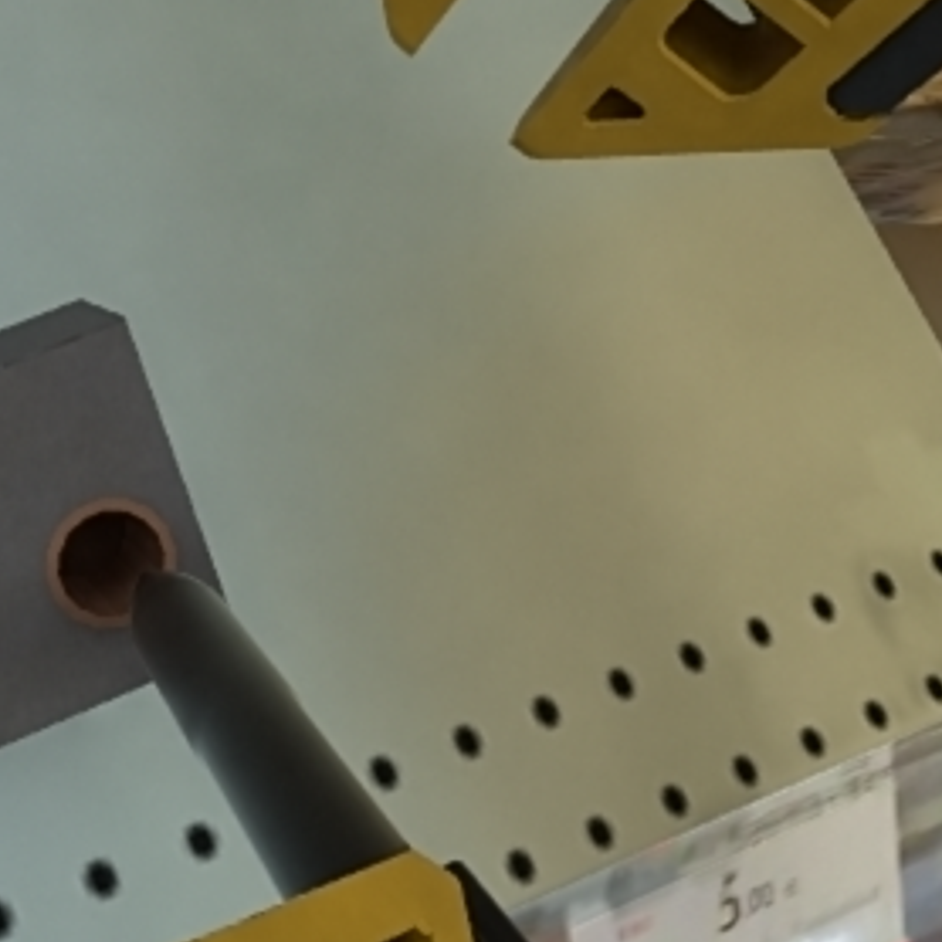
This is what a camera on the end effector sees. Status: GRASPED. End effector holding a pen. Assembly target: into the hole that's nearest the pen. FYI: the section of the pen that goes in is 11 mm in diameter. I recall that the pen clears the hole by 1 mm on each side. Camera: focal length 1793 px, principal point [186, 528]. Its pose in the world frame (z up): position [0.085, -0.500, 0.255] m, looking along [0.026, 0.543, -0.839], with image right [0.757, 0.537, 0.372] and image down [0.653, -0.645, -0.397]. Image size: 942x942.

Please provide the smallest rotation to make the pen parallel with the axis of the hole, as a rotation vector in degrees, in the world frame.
[-4, -1, 1]
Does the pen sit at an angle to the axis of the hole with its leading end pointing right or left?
right
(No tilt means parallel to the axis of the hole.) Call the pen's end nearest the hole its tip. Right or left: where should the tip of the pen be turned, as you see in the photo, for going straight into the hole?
left
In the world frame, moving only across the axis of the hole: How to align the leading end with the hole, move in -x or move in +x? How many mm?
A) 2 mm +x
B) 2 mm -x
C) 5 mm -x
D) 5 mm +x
C
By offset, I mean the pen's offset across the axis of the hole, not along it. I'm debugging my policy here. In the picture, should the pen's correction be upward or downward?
Upward
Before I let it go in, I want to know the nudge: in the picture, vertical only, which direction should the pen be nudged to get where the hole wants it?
Up
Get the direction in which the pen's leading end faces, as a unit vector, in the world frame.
[-0.30, 0.56, -0.77]
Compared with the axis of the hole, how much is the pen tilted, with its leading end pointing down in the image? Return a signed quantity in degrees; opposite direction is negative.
-3
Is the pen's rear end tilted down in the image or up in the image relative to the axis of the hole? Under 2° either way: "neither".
down
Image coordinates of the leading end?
[150, 582]
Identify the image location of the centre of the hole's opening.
[111, 563]
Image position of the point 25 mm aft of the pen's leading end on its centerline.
[195, 647]
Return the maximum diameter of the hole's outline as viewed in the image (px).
111 px
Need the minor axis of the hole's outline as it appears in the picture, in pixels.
103 px
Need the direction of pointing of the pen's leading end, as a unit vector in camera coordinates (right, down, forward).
[-0.21, -0.25, 0.95]
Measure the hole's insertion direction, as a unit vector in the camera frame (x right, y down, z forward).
[-0.26, -0.20, 0.95]
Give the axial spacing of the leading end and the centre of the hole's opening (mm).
1 mm
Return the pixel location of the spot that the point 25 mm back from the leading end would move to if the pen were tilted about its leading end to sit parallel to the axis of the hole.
[206, 635]
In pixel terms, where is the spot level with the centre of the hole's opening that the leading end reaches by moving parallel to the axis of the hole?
[148, 580]
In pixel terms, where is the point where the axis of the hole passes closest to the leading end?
[113, 565]
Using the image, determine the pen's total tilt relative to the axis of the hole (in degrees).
4°
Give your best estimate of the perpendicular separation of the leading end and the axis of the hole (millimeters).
5 mm
